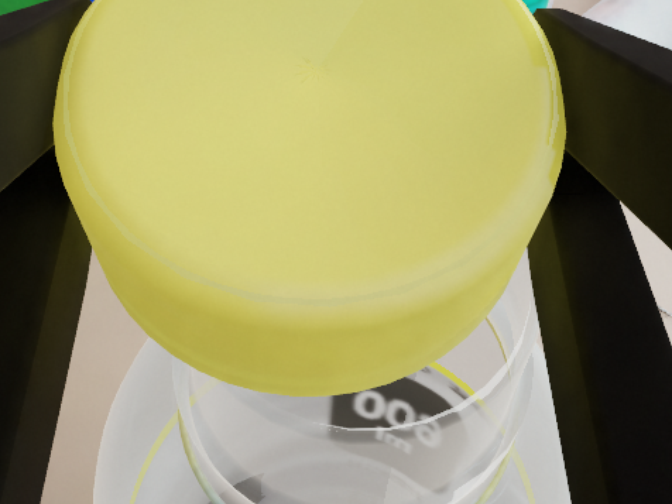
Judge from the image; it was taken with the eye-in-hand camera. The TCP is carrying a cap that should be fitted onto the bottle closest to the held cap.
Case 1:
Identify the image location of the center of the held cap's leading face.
[314, 183]

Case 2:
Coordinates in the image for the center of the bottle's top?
[364, 262]

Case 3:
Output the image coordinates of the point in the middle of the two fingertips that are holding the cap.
[316, 62]

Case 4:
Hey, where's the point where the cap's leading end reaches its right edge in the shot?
[525, 194]

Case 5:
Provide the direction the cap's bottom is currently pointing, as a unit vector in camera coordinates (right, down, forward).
[-0.09, 0.55, 0.83]

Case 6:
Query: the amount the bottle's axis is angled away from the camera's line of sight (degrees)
32°

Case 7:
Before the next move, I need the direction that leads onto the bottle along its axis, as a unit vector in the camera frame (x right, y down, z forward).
[-0.07, 0.65, 0.76]

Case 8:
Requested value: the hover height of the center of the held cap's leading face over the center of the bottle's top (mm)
7.4 mm

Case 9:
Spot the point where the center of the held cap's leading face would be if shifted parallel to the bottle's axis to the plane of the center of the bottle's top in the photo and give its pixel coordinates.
[313, 226]

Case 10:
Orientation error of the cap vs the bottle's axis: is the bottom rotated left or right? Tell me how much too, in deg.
left, 1°

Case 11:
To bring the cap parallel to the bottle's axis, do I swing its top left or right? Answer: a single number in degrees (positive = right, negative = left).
-1

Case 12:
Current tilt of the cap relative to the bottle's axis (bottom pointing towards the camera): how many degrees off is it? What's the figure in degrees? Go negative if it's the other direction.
-8

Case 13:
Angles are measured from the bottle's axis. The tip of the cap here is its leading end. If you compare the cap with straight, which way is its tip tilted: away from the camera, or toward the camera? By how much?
Away from the camera, 8 degrees

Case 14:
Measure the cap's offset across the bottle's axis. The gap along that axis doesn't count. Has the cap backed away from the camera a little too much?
Yes

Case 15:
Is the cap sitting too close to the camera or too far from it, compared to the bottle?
Too far

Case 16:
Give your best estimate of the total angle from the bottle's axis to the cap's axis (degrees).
8°
